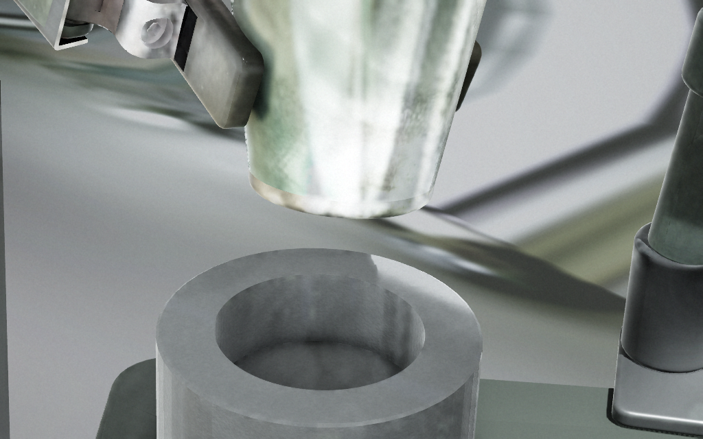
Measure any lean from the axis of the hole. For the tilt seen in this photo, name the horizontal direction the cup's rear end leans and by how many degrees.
Right, 2°

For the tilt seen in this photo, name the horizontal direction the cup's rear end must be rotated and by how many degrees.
Left, 2°

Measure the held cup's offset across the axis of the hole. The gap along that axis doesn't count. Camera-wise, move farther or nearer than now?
Nearer

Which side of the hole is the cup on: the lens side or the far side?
the far side

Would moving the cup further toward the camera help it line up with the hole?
Yes

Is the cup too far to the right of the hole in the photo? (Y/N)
Y

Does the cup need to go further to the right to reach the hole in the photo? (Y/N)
N

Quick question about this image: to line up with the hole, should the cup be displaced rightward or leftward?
It should be displaced leftward.

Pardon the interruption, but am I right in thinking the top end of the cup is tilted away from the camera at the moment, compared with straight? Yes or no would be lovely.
Yes

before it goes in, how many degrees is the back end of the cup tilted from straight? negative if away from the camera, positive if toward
-11°

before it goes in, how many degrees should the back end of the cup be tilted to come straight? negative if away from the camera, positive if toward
+11°
